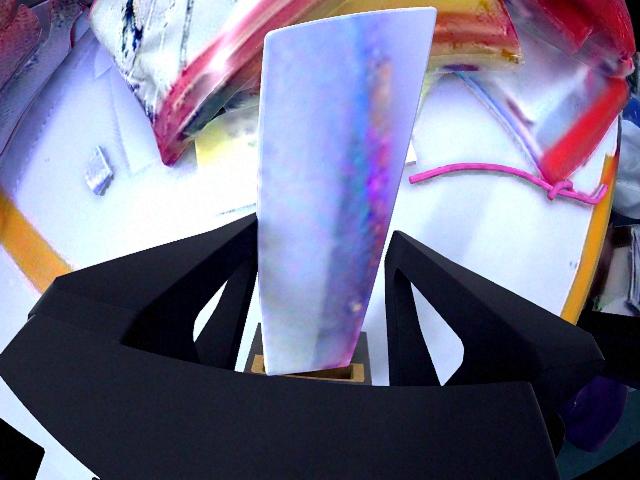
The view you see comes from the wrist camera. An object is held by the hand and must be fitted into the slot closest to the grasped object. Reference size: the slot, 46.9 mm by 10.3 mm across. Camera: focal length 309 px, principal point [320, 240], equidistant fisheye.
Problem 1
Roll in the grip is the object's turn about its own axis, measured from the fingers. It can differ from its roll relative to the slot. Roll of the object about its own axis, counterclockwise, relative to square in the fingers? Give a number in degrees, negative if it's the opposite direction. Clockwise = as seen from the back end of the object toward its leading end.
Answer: 16
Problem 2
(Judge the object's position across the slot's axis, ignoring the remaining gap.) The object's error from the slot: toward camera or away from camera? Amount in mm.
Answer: Toward camera, 3.0 mm.
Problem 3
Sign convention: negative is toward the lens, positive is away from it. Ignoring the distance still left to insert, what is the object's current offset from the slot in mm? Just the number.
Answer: -3.0
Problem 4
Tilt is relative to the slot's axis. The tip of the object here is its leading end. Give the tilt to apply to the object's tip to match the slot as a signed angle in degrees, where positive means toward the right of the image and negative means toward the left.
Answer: +4°
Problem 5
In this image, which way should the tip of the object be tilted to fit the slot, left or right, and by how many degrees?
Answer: Right, 4 degrees
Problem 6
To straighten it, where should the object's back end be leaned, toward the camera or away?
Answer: It should be leaned away from the camera.
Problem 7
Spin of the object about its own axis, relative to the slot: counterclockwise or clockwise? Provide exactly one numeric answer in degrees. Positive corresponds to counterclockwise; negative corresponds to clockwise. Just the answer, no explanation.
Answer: 17
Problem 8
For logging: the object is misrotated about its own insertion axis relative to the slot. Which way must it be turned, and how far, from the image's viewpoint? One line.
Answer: clockwise 17 degrees
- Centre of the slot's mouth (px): [308, 369]
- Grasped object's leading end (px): [307, 367]
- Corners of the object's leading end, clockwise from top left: [264, 365], [345, 356], [349, 366], [266, 376]
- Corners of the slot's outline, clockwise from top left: [265, 357], [353, 365], [353, 379], [261, 371]
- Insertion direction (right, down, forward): [-0.07, 0.90, 0.44]
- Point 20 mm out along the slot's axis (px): [310, 342]
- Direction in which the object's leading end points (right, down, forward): [-0.13, 0.84, 0.52]
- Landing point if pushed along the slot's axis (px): [307, 373]
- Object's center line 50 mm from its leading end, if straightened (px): [313, 285]
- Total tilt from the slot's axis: 7 deg
